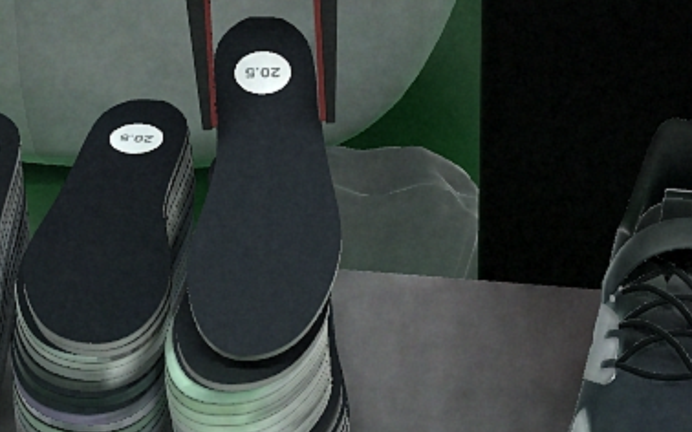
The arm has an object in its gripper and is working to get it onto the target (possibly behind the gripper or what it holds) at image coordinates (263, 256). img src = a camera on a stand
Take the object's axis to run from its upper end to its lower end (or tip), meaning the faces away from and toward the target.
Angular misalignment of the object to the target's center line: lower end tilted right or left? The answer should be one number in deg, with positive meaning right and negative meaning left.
0
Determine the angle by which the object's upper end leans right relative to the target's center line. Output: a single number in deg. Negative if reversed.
0
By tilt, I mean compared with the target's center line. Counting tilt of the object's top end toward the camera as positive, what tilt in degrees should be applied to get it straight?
-18°
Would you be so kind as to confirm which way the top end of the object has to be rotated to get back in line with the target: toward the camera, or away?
Away
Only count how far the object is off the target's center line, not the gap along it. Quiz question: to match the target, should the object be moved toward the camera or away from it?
Toward it
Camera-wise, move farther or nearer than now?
Nearer
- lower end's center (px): [272, 185]
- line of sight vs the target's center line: 57°
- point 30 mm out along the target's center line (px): [261, 207]
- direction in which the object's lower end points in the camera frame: [-0.01, 0.62, 0.78]
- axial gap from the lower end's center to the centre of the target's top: 39.7 mm
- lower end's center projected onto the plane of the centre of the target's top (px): [274, 250]
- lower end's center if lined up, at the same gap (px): [261, 191]
